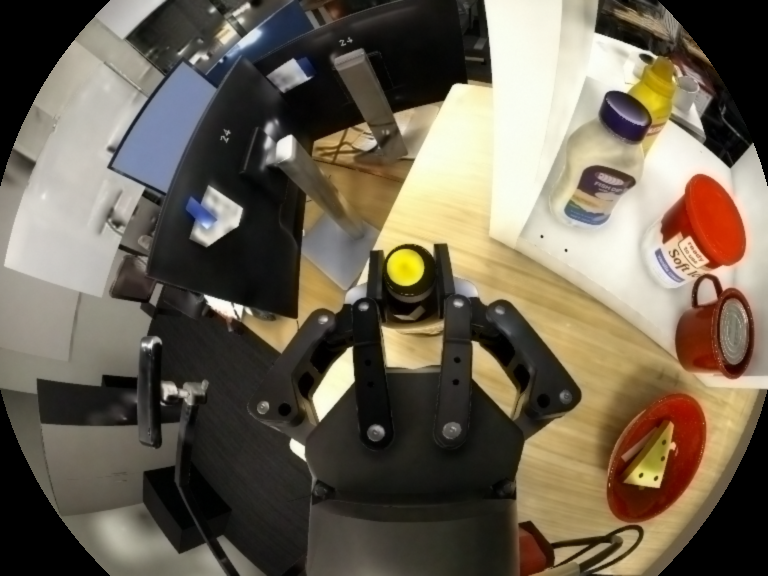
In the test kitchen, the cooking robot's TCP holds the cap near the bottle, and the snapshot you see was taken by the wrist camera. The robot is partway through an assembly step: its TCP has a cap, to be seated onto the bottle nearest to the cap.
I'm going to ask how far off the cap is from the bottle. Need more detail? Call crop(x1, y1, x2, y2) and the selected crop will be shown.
crop(360, 230, 470, 340)
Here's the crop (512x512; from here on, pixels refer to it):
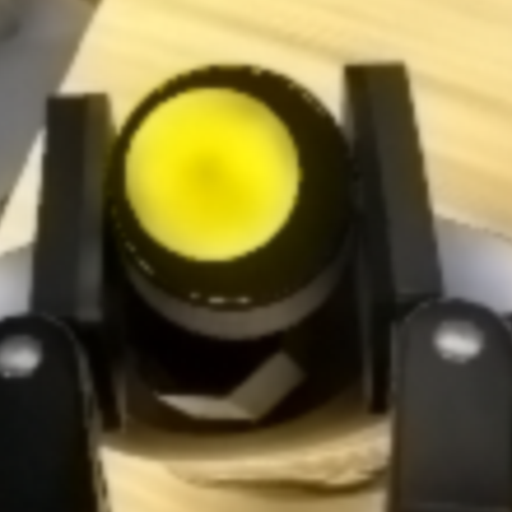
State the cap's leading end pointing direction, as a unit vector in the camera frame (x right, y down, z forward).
[0.11, 0.10, 0.99]
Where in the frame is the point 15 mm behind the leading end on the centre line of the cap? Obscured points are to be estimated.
(232, 199)
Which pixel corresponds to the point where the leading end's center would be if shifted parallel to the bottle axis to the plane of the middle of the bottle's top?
(253, 241)
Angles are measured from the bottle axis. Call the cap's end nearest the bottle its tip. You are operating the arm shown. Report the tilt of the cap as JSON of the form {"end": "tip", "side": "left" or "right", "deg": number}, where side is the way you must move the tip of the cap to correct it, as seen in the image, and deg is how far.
{"end": "tip", "side": "right", "deg": 11}
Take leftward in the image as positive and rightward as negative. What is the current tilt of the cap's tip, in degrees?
11°
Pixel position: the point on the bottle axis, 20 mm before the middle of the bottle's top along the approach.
(158, 277)
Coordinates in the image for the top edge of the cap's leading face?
(230, 98)
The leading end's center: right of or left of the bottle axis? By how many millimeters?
right, 8.3 mm
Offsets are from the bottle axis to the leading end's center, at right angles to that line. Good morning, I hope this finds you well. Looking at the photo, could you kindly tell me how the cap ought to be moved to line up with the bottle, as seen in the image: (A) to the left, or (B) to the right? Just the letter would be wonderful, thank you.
A
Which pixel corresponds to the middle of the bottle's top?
(197, 310)
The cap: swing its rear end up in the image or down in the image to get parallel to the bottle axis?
up
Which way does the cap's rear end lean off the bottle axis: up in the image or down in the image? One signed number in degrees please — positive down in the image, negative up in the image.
9
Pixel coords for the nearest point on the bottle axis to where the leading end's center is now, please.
(174, 291)
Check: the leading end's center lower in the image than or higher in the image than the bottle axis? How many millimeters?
higher, 9.4 mm
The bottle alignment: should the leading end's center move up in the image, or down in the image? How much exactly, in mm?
down, 9.4 mm
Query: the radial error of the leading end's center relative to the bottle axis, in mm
12.6 mm
